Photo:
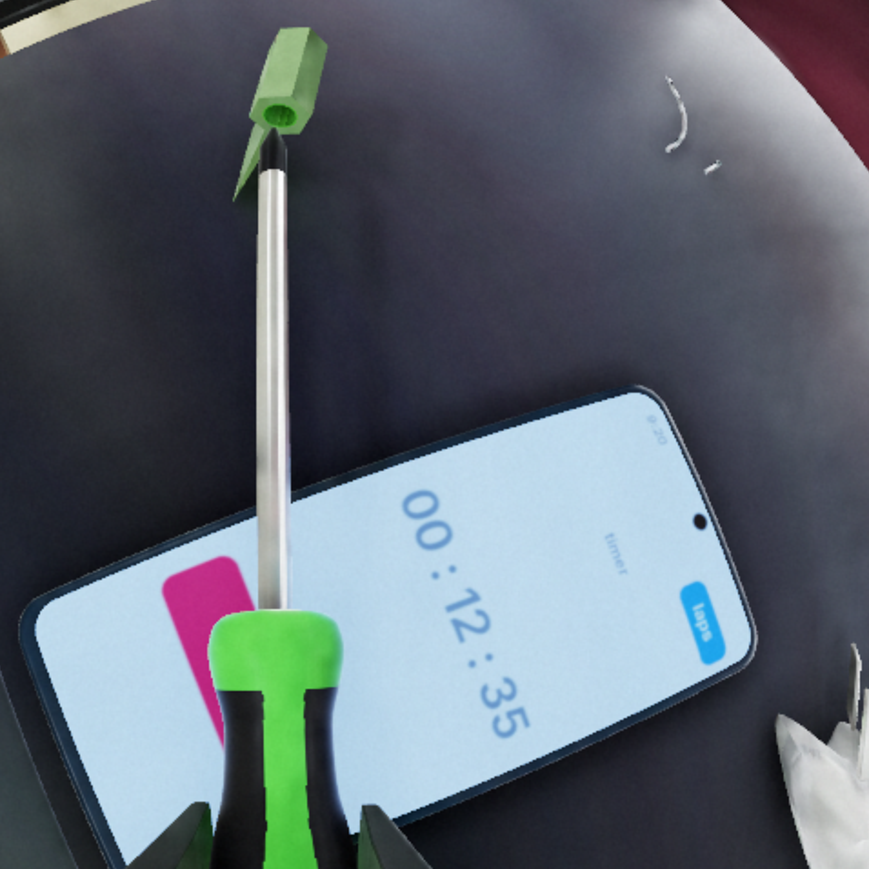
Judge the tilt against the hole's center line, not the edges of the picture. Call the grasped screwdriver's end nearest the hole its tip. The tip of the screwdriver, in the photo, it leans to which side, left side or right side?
left
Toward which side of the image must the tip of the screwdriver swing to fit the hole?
Right
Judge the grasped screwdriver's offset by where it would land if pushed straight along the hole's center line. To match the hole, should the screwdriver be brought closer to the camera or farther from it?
Farther
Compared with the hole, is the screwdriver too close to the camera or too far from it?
Too close
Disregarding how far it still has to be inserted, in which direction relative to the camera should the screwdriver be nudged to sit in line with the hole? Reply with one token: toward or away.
away
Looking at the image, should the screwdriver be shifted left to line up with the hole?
No
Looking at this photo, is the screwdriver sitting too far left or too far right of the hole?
It's sitting too far left.
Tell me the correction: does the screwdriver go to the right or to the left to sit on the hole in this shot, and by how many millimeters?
To the right, 1 millimeter
